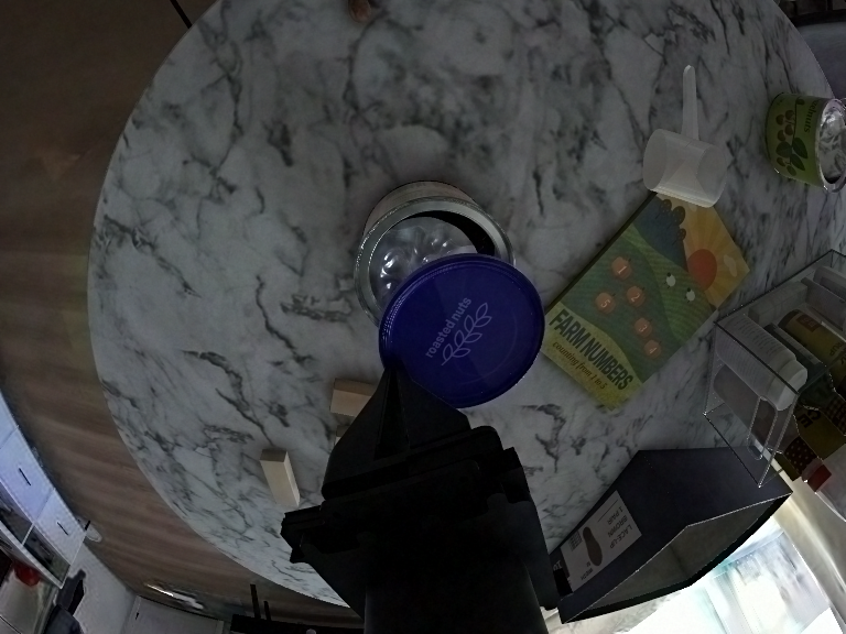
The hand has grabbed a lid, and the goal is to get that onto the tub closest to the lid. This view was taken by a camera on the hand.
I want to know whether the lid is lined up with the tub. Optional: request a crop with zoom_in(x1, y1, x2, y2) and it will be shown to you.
zoom_in(230, 110, 590, 470)
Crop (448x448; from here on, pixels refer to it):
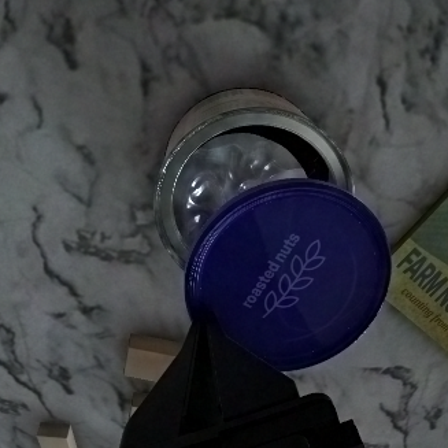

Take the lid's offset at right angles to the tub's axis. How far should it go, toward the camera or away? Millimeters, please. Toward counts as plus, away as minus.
+29 mm

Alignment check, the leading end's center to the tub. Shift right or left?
Left

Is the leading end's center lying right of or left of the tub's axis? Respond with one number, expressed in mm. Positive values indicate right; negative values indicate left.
4

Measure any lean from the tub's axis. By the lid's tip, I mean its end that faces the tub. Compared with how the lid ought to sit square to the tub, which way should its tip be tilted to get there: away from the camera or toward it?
Toward it

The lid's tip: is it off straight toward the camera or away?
Away, by 2°.

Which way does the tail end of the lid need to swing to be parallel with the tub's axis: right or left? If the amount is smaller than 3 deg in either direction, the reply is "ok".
Left

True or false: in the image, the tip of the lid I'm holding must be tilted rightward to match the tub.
True
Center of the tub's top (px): (256, 208)
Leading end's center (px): (289, 279)
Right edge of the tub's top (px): (354, 178)
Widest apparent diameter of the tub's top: 202 px
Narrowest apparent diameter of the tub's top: 185 px
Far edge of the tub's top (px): (282, 291)
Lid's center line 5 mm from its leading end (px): (292, 285)
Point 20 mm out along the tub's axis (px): (262, 228)
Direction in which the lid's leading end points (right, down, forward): [-0.13, -0.41, 0.90]
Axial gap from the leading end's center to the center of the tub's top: 14 mm
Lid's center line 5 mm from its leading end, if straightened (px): (291, 286)
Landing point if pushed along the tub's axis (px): (284, 263)
